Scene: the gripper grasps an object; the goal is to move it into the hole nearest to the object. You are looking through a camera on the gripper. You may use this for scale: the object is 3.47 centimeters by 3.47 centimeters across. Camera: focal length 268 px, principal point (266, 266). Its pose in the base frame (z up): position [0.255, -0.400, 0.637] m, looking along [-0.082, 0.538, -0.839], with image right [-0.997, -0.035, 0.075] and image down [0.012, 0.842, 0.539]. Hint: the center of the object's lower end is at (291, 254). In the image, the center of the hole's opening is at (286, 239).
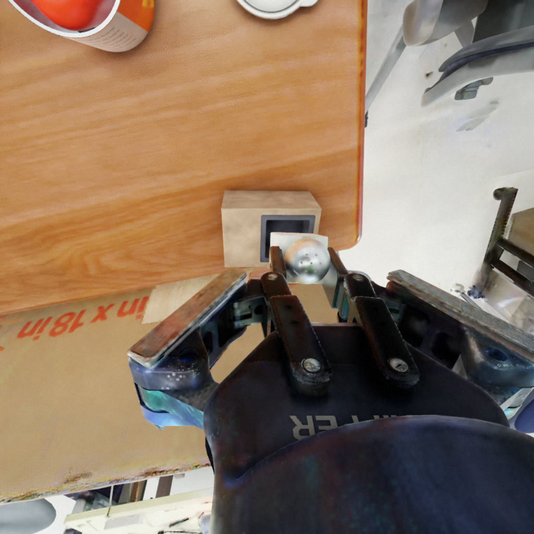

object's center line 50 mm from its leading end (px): (301, 258)
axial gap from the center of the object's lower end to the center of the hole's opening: 13.3 mm
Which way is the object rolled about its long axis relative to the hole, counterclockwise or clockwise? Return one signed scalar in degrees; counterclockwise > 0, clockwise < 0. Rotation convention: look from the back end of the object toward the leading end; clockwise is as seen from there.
-2
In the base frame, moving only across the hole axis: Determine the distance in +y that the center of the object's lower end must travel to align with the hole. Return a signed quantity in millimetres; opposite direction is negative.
-6.5
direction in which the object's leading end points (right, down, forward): [-0.04, -0.10, 0.99]
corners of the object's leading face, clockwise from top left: (270, 231), (313, 233), (311, 276), (268, 274)
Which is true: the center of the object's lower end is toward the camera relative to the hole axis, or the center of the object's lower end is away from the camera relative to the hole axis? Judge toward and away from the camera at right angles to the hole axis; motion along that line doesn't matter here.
away
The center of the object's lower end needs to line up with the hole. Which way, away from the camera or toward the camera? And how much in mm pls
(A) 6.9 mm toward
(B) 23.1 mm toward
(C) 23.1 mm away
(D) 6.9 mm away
A
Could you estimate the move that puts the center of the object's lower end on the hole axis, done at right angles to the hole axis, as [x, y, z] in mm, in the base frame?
[2.4, -6.5, 0.0]
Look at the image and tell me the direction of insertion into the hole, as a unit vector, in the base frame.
[0.00, 0.00, -1.00]
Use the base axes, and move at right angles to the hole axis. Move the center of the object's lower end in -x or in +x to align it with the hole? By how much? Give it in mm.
+x, 2.4 mm
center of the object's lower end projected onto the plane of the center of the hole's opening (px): (288, 246)
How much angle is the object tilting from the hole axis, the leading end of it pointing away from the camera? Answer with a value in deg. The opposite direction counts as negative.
26
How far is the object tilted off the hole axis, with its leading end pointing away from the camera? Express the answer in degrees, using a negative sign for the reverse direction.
26
